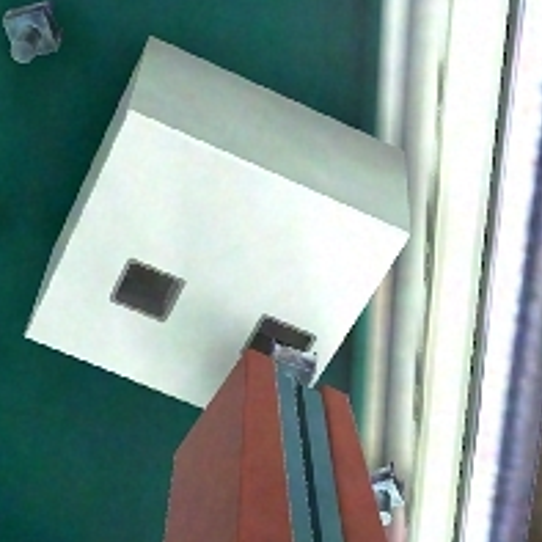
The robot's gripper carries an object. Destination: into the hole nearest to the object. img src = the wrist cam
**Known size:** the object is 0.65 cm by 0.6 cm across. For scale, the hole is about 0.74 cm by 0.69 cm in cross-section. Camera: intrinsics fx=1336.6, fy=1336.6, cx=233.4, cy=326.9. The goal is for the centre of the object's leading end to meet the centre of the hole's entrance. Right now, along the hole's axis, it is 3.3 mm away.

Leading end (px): (288, 358)
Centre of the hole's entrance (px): (278, 345)
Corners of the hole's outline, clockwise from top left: (265, 317), (312, 337), (291, 372), (244, 353)
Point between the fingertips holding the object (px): (261, 438)
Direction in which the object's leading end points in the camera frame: [0.08, -0.62, 0.78]
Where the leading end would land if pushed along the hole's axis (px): (289, 344)
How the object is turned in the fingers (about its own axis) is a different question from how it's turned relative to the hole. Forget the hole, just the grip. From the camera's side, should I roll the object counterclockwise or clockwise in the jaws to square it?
clockwise
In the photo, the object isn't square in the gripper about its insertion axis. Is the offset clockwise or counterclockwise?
Counterclockwise
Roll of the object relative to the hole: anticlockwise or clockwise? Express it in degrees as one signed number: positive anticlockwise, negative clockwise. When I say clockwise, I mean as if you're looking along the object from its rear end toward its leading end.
+5.2
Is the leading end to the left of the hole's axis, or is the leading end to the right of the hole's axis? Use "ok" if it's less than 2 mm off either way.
ok
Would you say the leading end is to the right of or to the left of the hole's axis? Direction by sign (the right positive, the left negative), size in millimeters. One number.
+1.6
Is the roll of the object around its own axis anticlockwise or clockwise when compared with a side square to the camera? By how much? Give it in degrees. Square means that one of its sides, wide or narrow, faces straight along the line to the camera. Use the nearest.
Clockwise, 17.6°
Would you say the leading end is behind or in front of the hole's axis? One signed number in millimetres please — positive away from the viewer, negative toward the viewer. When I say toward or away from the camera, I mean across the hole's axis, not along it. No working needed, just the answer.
-0.3
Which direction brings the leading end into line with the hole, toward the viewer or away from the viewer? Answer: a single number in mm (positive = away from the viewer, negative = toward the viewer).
+0.3
